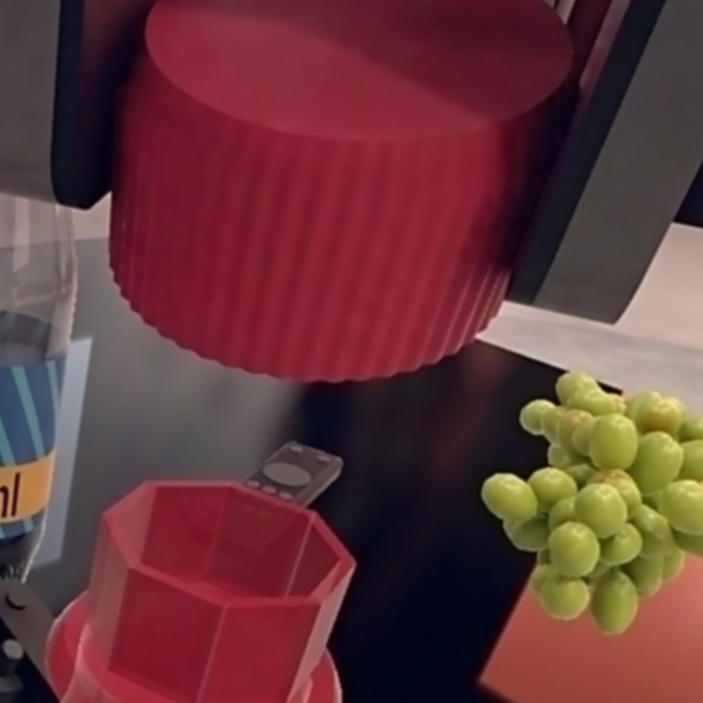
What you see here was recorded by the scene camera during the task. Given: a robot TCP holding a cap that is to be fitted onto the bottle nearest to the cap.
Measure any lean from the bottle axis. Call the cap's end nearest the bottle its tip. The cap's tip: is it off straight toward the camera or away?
Away, by 18°.
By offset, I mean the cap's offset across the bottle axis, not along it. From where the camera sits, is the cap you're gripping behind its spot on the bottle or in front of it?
In front
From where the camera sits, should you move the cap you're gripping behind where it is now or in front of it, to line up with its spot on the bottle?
Behind
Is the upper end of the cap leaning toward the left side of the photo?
Yes
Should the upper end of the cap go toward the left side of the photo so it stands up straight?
No
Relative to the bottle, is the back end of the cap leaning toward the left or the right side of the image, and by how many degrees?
Toward the left side, 2 degrees
